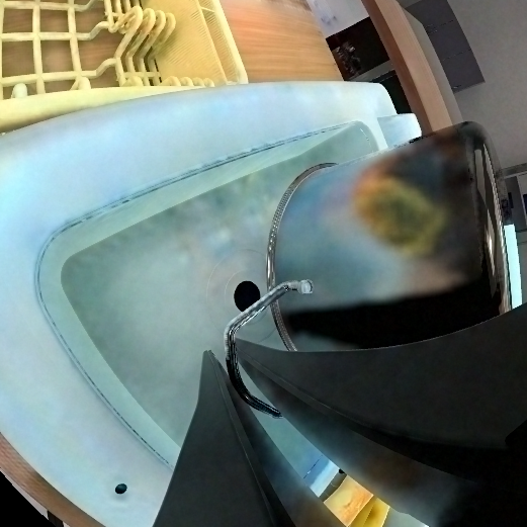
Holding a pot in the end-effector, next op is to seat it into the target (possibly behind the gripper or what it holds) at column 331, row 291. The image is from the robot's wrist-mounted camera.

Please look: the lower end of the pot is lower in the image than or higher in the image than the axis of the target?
higher
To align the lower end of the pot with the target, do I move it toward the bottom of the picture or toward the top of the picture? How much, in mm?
7.4 mm down
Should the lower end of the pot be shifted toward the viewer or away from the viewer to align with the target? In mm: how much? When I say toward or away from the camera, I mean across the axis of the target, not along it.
12.6 mm toward
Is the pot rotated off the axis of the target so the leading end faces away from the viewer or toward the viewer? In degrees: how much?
1 degree toward
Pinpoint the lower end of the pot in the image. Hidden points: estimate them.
[353, 271]
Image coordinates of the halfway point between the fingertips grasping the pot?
[221, 352]
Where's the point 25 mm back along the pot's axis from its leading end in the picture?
[407, 266]
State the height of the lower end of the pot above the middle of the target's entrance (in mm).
2.1
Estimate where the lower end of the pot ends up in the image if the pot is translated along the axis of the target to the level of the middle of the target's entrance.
[349, 272]
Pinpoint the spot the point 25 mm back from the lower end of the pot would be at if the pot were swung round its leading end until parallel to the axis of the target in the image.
[407, 266]
